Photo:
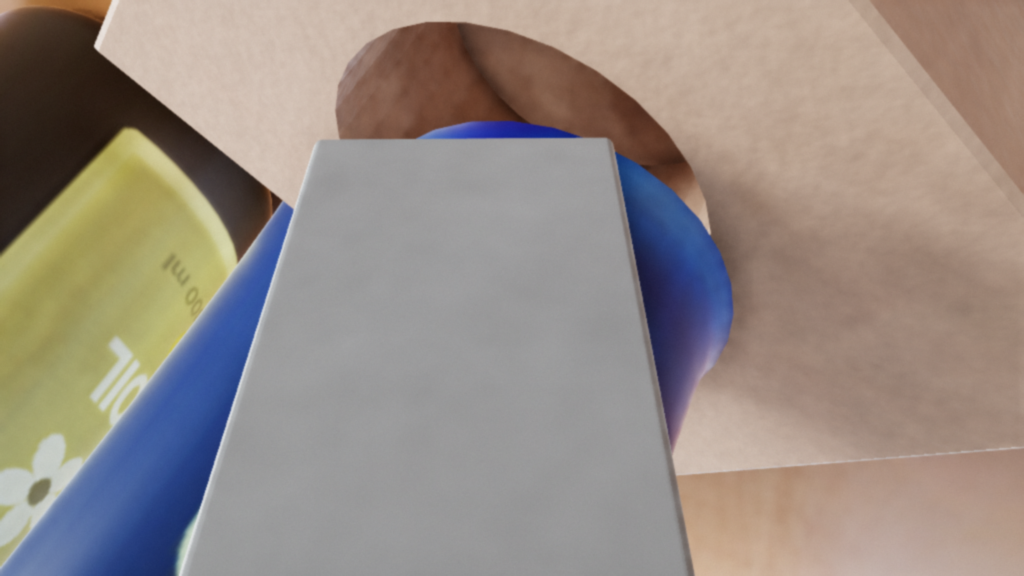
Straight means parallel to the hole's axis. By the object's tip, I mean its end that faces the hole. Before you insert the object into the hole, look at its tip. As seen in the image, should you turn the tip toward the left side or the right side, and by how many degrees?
The right side, 2 degrees
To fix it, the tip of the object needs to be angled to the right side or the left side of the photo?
It needs to be angled to the right side.
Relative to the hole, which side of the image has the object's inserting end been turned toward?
Left
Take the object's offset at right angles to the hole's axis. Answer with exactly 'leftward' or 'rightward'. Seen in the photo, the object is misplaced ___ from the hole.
rightward
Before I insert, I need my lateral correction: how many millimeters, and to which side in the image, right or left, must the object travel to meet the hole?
7.3 mm, left
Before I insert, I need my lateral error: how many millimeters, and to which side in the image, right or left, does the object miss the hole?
7.3 mm, right
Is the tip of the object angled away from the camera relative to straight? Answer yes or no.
yes
